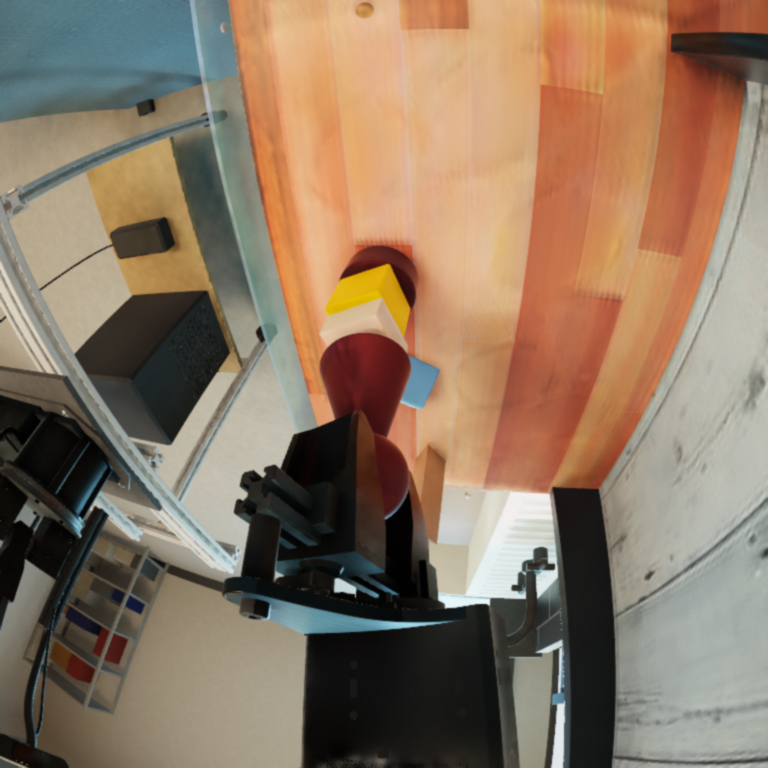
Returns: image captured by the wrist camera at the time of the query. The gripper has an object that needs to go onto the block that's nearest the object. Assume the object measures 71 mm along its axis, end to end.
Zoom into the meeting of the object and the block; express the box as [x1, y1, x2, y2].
[300, 260, 450, 410]
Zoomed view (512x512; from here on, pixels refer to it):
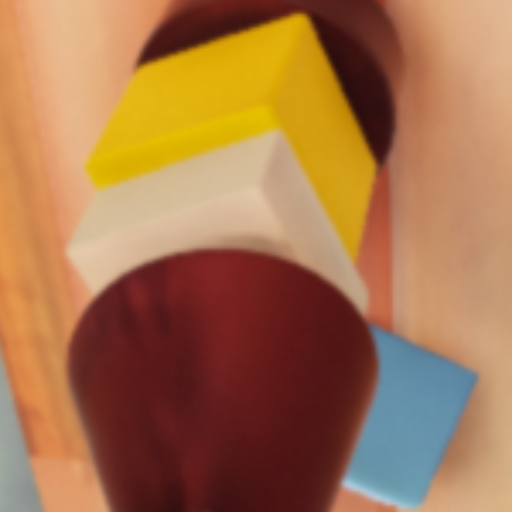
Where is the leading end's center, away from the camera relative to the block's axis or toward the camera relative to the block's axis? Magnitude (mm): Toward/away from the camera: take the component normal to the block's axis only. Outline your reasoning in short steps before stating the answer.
Leading end at (222, 367), block at (210, 307)
Gap along the axis ≈ 4.6 mm
Pushed straight on, it lands at (229, 344)
Its miss has a component of 29.4 px away from the camera
Scale that way ≈ 5.86 px/mm
Offset = 29.4 / 5.86 = 5.0 mm
So: away, 5.0 mm
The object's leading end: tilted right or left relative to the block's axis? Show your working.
Leading end at (222, 367)
20 mm back along its center line: (220, 483)
If it were straight, that would be at (186, 480)
The difference has a component of 32.4 px right
At about 8.62 px/mm, that's 32.4 / 8.62 = 3.8 mm
Its tail end leans asin(3.8 / 20) = 11° that way, so its leading end points left
So: left
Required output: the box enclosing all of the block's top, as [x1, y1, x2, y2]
[61, 185, 359, 411]
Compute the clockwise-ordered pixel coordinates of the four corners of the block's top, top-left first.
(61, 250), (260, 185), (359, 363), (168, 411)
